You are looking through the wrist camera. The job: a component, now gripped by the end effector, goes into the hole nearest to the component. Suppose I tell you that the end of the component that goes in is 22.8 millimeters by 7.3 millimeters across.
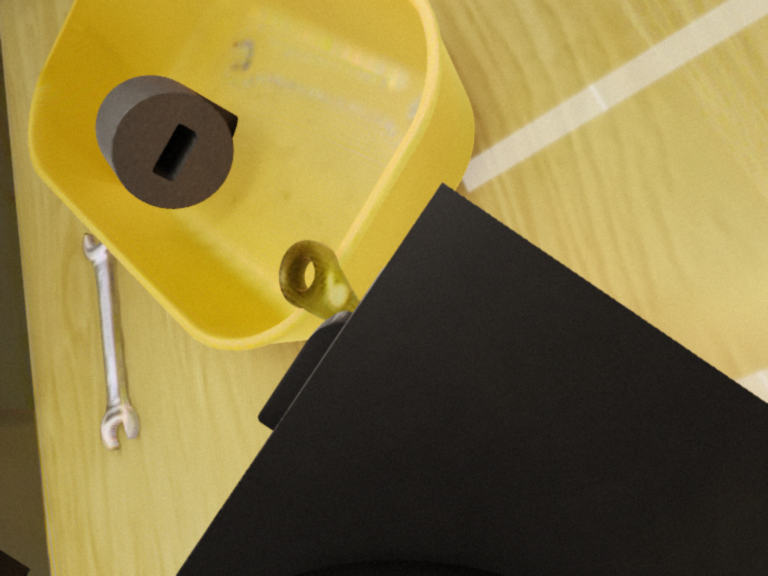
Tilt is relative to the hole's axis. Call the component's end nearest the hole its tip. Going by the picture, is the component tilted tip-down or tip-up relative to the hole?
tip-up

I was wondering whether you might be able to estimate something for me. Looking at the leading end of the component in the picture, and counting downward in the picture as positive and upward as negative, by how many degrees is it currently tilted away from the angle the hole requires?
-10°

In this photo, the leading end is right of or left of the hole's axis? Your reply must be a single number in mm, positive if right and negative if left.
3

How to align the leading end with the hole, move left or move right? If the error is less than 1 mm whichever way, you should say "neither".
left

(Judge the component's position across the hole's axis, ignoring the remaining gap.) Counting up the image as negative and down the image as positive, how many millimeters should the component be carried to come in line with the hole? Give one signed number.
+1 mm

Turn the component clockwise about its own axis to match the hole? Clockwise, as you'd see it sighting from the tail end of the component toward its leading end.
yes

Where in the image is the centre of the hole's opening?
(176, 153)

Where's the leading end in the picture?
(290, 256)

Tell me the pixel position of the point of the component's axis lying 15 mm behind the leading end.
(315, 280)

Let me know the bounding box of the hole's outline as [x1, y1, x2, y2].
[151, 122, 201, 182]

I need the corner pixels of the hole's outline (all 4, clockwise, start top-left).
(178, 122), (201, 135), (173, 182), (151, 171)

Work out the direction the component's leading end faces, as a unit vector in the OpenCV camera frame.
[-0.64, -0.57, 0.52]

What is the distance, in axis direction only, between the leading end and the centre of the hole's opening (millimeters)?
123 mm

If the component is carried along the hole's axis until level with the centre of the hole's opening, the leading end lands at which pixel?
(181, 149)

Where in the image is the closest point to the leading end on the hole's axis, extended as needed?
(282, 262)
